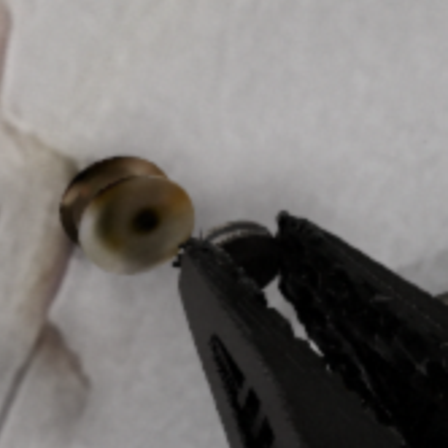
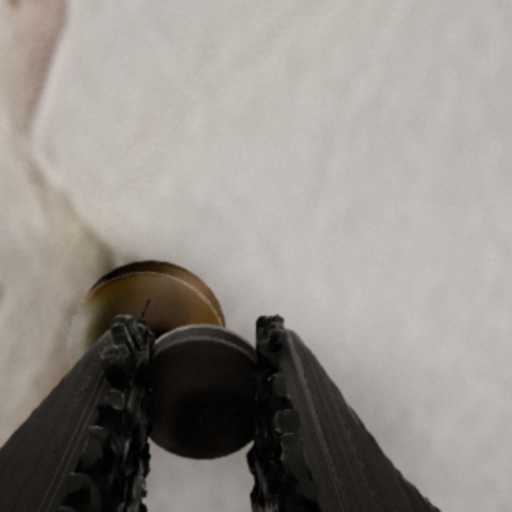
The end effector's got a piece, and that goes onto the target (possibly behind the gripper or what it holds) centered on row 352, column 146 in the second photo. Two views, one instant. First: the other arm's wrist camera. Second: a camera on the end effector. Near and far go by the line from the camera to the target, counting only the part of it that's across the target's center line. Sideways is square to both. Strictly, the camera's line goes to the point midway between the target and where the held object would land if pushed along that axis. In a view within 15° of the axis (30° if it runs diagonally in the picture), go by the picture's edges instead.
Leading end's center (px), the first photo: (227, 252)
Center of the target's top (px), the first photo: (137, 226)
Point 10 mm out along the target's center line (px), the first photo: (166, 254)
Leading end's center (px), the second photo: (202, 383)
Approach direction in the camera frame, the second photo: [0.00, -0.11, 0.99]
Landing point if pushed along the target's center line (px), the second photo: (204, 342)
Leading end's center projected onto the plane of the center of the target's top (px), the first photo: (178, 208)
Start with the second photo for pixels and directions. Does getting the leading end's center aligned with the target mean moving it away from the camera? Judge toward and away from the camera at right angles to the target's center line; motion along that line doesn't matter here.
Yes
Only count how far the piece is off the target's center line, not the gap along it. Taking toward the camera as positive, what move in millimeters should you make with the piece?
-2.8 mm
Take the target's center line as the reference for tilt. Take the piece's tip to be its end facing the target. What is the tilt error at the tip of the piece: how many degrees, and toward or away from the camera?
10° toward the camera
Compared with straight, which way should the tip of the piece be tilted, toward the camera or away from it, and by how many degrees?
Away from the camera, 10°
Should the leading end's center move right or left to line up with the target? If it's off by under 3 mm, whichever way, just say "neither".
Left
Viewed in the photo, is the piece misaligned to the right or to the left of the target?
Right
